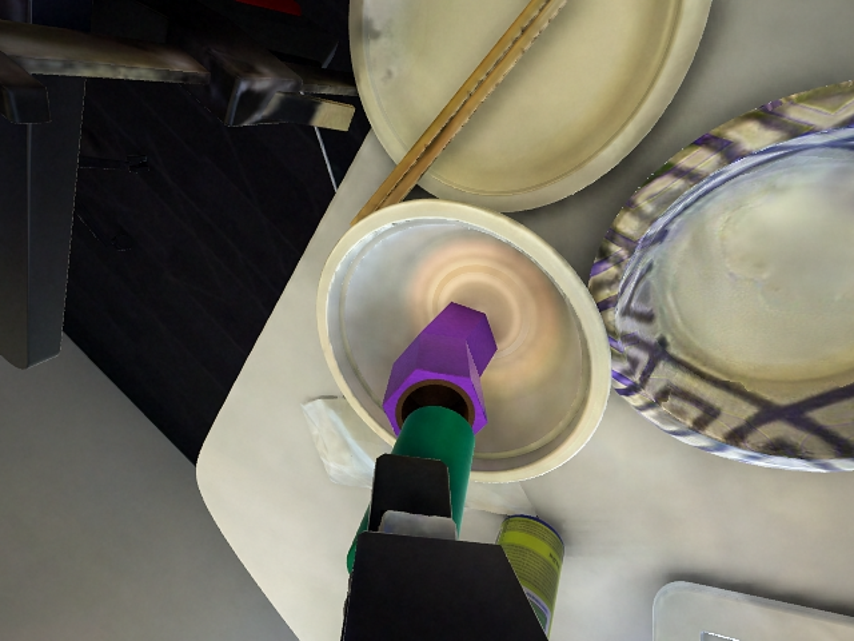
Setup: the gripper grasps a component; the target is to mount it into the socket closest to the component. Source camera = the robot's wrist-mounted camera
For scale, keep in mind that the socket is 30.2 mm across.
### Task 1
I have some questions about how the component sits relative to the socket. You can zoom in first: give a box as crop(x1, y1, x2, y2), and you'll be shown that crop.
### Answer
crop(380, 320, 530, 470)
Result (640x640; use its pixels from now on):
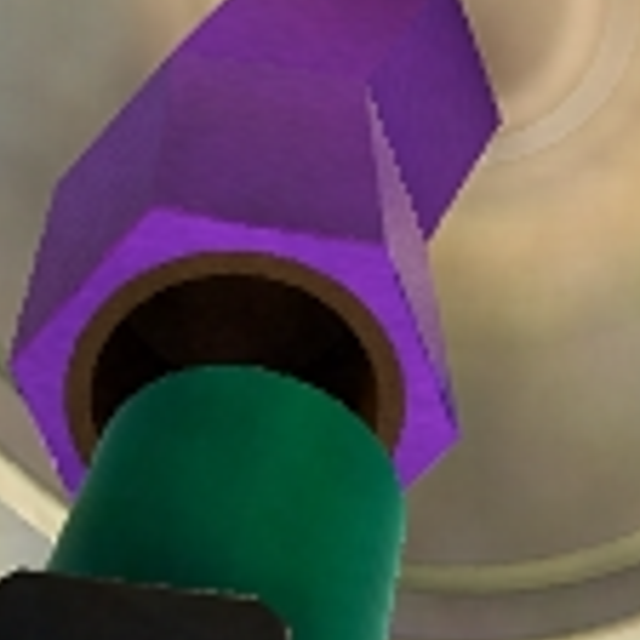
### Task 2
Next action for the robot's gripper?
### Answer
Tilt the component's tail end 10 deg right and 5 deg closer to the camera, pivoting on its leading end. Move the component 1.7 mm left and 2.6 mm farther from the camera. Then guide it straight in.
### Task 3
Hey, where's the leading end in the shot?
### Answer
[248, 495]
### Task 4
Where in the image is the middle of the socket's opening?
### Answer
[234, 403]
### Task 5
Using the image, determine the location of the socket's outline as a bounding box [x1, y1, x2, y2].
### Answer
[89, 273, 379, 526]
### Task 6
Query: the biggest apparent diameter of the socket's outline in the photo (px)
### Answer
290 px
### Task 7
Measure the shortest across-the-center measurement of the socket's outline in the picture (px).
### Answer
251 px
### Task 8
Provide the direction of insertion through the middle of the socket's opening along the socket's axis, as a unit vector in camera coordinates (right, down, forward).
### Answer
[0.04, -0.33, 0.94]
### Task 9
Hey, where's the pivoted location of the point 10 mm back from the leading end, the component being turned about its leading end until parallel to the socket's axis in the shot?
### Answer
[247, 563]
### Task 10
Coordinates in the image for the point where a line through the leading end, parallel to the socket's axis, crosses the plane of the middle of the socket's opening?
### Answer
[251, 382]
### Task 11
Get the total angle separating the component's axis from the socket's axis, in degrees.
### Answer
11 deg
